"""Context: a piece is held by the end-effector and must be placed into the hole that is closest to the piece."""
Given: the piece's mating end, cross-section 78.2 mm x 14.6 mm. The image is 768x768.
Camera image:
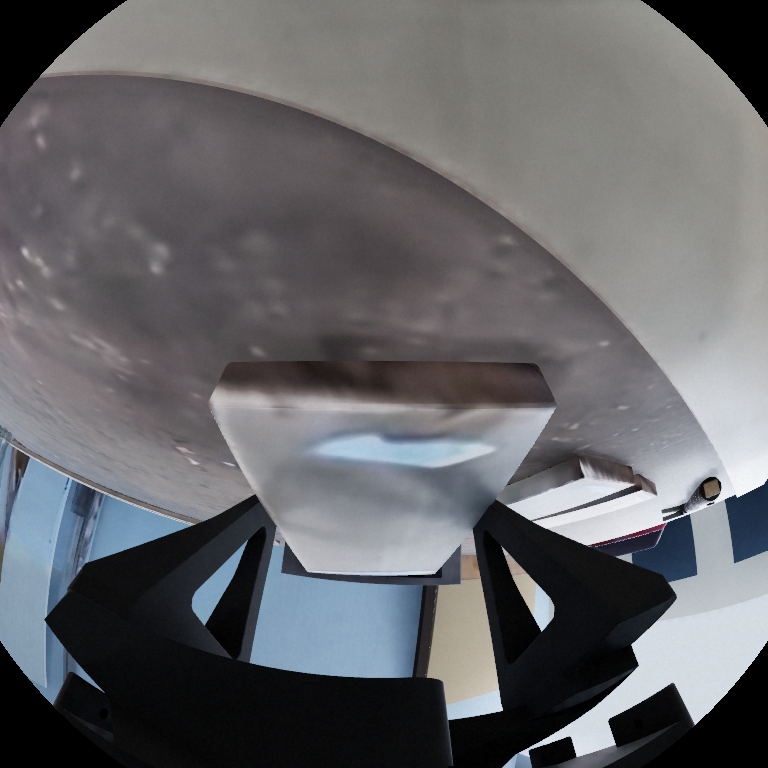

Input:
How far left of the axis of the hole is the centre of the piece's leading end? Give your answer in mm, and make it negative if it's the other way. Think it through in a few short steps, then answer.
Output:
Leading end at (370, 564), hole at (387, 565)
Gap along the axis ≈ 13.3 mm
Pushed straight in, it lands at (365, 564)
Its miss has a component of 21.7 px left
Scale that way ≈ 1.49 px/mm
Offset = 21.7 / 1.49 = 14.6 mm
Answer: 14.6
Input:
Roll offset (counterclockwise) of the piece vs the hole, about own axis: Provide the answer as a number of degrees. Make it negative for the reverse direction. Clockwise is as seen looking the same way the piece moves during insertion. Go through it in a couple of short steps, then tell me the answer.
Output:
Across its leading end, its midline runs from (307, 561) to (433, 563)
Matched to the hole, that would run from (307, 559) to (433, 565)
So it's rolled about 2° counterclockwise
Answer: 2
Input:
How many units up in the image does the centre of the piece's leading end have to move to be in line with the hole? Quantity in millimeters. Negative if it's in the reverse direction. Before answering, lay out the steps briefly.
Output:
Leading end at (370, 564), hole at (387, 565)
Gap along the axis ≈ 13.3 mm
Pushed straight in, it lands at (365, 564)
Its miss has a component of 0.9 px up in the image
Scale that way ≈ 1.45 px/mm
Offset = 0.9 / 1.45 = 0.6 mm
Answer: -0.6
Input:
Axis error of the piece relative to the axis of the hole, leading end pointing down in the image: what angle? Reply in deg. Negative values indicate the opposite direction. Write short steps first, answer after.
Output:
Leading end at (370, 564)
50 mm back along its center line: (370, 540)
If it were straight, that would be at (395, 564)
The difference has a component of 23.6 px up in the image
At about 2.04 px/mm, that's 23.6 / 2.04 = 11.6 mm
Its rear end leans asin(11.6 / 50) = 13° that way, so its leading end points down in the image
Answer: 13
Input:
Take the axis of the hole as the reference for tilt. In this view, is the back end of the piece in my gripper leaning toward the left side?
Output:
Yes
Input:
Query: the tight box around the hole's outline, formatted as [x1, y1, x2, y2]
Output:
[326, 548, 442, 577]
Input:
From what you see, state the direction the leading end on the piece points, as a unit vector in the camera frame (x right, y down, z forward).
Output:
[-0.04, 0.72, 0.69]
